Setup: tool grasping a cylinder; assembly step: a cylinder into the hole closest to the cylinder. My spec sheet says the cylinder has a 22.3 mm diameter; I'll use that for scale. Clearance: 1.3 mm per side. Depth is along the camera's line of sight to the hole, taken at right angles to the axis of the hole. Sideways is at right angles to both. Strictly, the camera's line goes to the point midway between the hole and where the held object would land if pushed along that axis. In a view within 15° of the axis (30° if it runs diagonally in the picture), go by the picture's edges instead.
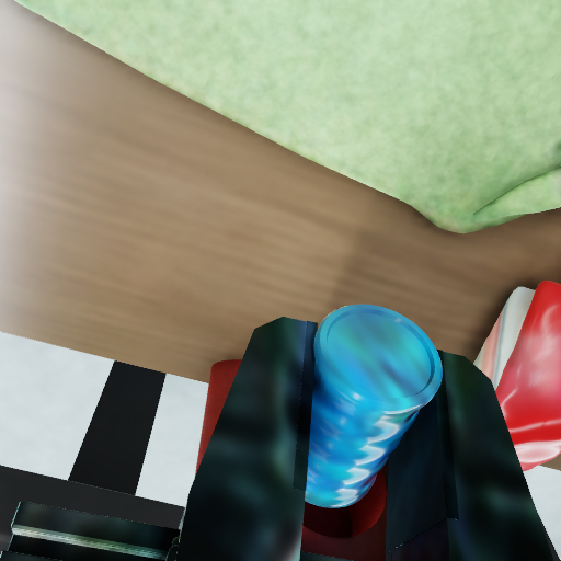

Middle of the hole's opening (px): (330, 478)
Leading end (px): (323, 457)
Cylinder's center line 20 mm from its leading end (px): (353, 402)
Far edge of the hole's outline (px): (356, 437)
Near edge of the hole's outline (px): (300, 523)
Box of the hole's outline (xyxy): [272, 425, 386, 537]
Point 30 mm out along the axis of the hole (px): (384, 399)
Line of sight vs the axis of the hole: 33 deg
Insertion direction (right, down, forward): [-0.26, 0.68, 0.68]
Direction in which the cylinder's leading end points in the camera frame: [-0.23, 0.70, 0.67]
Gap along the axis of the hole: 4.4 mm
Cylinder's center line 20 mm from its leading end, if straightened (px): (356, 404)
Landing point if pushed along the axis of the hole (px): (316, 467)
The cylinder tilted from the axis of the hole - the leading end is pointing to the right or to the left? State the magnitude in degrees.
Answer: Right, 2 deg
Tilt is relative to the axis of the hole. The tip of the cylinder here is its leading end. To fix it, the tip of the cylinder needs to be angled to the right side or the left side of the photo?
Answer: It needs to be angled to the left side.
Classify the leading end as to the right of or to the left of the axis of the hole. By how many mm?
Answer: Left, 3.5 mm
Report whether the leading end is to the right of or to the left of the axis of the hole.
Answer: Left
